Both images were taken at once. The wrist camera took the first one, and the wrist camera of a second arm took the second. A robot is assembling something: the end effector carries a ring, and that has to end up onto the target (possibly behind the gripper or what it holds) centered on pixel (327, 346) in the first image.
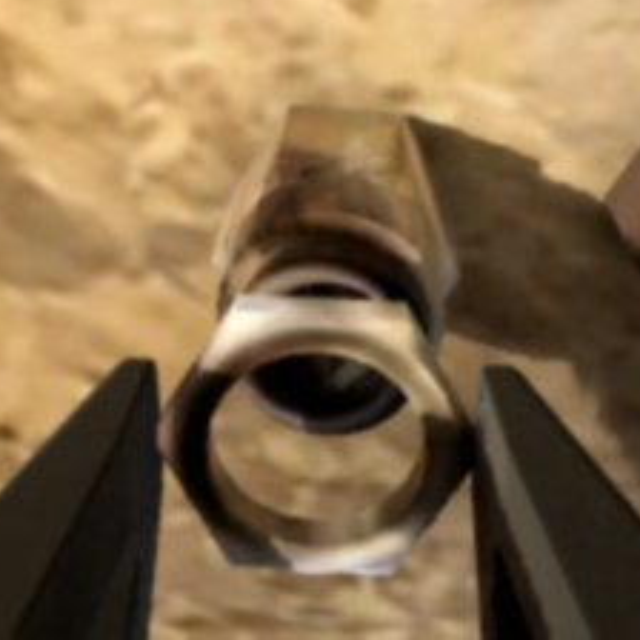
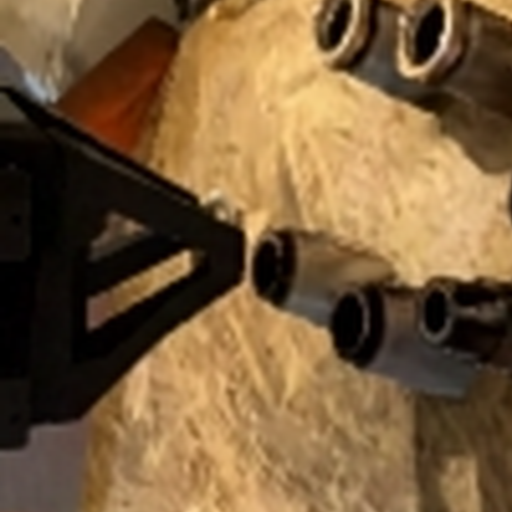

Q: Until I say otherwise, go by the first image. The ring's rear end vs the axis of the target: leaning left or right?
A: right
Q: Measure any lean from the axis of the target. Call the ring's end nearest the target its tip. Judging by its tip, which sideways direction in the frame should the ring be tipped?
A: Right
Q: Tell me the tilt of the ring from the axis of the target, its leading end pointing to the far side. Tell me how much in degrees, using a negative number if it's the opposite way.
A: 0
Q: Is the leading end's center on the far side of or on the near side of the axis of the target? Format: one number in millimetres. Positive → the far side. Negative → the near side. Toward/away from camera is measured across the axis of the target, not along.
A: -1.9
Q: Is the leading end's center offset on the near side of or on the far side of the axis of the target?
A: near side
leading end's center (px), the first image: [317, 426]
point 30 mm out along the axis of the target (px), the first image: [311, 522]
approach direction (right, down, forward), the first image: [0.08, -0.26, 0.96]
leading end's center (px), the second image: [220, 243]
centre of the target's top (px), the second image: [266, 263]
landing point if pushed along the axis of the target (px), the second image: [268, 257]
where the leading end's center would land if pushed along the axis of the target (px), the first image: [326, 330]
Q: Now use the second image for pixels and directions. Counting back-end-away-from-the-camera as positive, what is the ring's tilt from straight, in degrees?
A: -2 degrees
